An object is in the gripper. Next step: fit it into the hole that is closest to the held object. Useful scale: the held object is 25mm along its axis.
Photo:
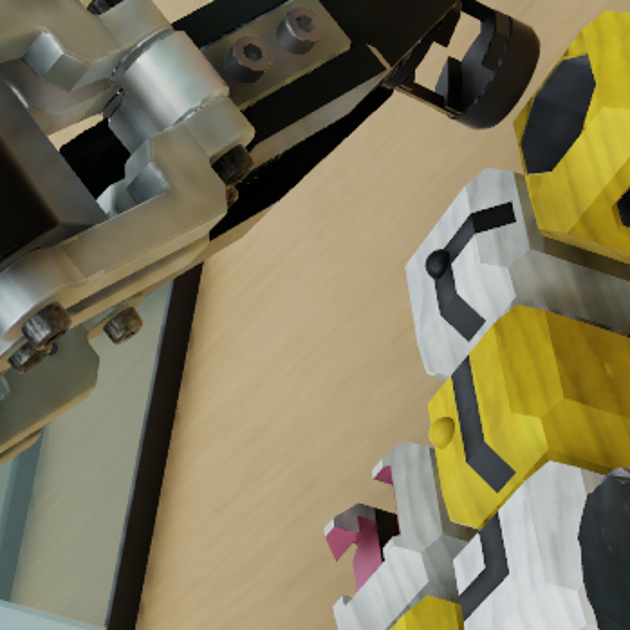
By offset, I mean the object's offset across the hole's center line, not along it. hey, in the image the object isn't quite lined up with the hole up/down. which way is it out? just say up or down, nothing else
up
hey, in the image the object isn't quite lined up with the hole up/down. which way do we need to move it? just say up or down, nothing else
down
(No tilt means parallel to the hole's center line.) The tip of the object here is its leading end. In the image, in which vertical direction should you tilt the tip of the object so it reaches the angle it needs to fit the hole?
Up
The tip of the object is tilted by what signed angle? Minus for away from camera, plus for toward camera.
+6°
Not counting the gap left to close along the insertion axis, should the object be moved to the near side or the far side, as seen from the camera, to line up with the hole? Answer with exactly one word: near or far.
near
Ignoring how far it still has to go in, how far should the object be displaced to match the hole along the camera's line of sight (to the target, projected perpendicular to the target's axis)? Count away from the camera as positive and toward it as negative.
-6 mm
